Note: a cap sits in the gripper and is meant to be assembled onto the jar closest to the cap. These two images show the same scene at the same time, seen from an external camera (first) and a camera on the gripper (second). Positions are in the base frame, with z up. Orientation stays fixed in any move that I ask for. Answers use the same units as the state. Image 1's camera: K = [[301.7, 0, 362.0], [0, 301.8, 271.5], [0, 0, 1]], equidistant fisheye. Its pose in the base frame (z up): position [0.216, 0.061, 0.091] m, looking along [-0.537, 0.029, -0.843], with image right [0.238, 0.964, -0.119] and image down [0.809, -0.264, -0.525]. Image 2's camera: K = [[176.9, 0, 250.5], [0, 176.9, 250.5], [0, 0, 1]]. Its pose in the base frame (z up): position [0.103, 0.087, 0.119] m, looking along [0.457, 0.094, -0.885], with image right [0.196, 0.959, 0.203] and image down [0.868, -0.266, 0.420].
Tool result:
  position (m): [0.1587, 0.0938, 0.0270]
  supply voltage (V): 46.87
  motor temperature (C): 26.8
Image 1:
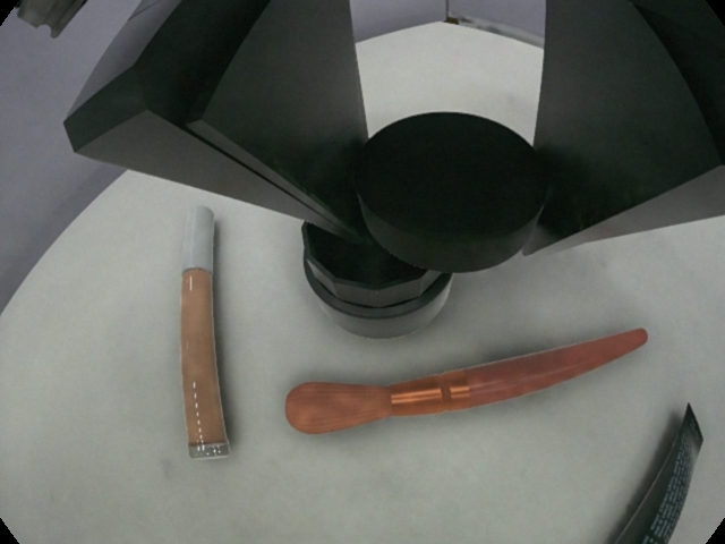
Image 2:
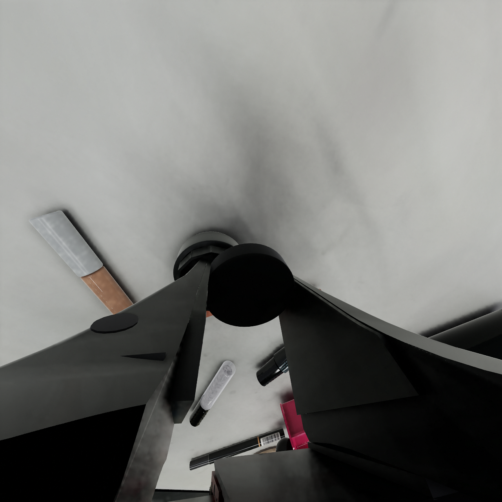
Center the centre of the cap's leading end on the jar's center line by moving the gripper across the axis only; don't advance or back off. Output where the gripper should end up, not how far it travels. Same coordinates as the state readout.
[0.1574, 0.0731, 0.0270]
